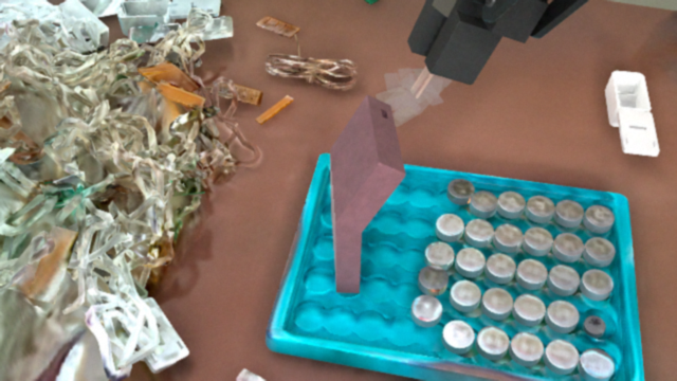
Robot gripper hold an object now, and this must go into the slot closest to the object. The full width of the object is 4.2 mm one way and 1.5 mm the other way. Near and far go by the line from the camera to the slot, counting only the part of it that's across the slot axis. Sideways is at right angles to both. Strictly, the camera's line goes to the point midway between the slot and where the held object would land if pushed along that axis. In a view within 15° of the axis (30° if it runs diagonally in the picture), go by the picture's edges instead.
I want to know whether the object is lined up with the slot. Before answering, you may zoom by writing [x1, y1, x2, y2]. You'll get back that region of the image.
[350, 50, 470, 170]
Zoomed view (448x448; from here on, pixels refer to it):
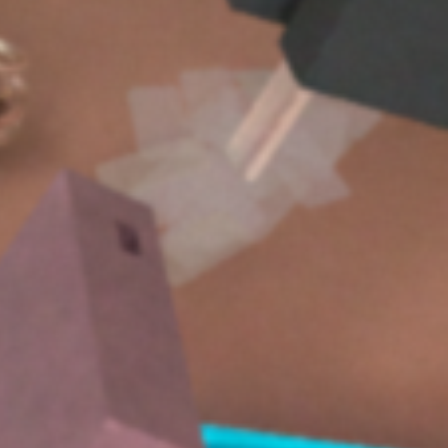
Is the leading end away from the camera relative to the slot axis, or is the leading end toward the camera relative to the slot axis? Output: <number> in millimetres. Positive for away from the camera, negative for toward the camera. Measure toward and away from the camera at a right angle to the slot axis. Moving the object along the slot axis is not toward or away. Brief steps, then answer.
Leading end at [238, 167], slot at [128, 238]
Gap along the axis ≈ 15.2 mm
Pushed straight in, it lands at [144, 296]
Its miss has a component of 37.9 px toward the camera
Scale that way ≈ 4.6 px/mm
Offset = 37.9 / 4.6 = 8.2 mm
Final answer: -8.2
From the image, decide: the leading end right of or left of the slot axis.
right
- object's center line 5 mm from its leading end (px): [268, 121]
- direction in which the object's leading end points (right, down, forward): [-0.45, 0.71, 0.54]
